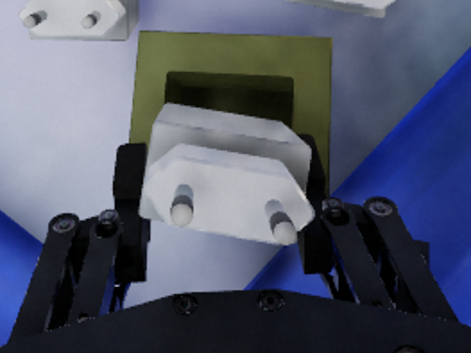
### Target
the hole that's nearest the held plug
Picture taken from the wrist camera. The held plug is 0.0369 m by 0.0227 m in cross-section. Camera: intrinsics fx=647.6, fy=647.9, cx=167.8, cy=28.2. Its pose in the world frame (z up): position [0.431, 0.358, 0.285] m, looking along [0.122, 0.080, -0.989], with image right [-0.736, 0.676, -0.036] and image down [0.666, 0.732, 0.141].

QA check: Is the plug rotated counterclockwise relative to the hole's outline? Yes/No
No
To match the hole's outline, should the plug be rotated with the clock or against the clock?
against
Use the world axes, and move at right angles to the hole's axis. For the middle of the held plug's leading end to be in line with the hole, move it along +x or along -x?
-x
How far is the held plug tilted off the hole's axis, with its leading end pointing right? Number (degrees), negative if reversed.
-8
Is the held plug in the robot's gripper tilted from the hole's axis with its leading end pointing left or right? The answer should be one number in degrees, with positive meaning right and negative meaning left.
-8
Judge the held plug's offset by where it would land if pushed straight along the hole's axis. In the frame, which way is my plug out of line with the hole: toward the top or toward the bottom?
bottom
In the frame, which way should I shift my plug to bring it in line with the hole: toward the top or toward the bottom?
top
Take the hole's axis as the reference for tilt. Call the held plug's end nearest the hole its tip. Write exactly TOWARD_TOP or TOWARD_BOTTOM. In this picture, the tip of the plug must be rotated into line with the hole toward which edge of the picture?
TOWARD_BOTTOM
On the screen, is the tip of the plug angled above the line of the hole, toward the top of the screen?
Yes
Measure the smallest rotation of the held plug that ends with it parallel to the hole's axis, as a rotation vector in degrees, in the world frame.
[15, -2, 1]
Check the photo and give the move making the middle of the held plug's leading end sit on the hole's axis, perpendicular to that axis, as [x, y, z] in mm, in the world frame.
[-8.2, -6.5, -3.9]
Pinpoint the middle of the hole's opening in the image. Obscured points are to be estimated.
(226, 115)
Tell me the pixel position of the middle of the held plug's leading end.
(218, 149)
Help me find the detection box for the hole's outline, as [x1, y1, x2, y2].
[159, 70, 294, 164]
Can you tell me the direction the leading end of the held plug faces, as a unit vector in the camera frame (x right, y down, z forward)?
[0.05, 0.03, 1.00]
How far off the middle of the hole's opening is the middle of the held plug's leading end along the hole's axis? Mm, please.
Unclear from nearly end-on: probably 0 to 14 mm. A side view would help.
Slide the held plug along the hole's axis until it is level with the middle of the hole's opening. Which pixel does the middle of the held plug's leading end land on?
(221, 150)
